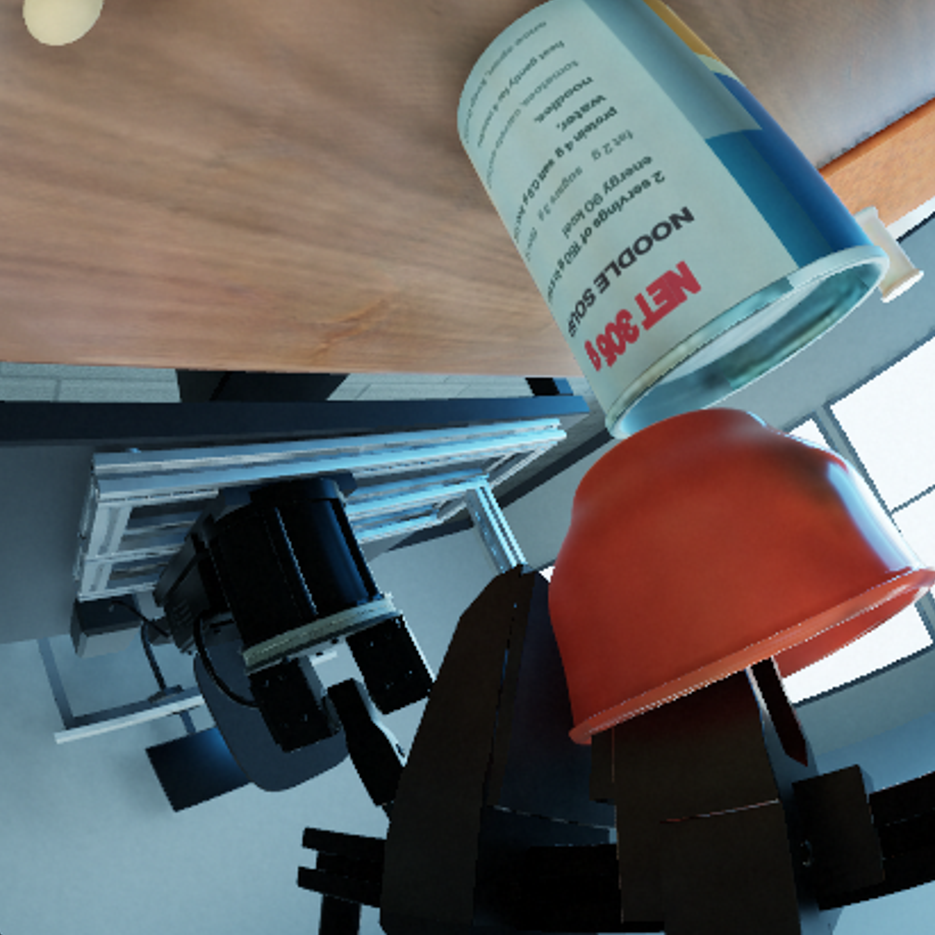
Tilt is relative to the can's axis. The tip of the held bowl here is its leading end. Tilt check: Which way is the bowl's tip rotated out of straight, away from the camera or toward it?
The tip is rotated 23.1° away from the camera.

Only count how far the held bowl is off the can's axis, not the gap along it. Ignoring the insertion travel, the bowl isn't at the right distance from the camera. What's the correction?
Move it farther from the camera.

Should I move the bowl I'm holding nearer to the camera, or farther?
I should move it farther.

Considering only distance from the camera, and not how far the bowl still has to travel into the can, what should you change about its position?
Move it farther from the camera

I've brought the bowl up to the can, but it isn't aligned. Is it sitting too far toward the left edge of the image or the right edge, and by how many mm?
The left edge, 21 mm

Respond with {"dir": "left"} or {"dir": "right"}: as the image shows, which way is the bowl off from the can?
{"dir": "left"}
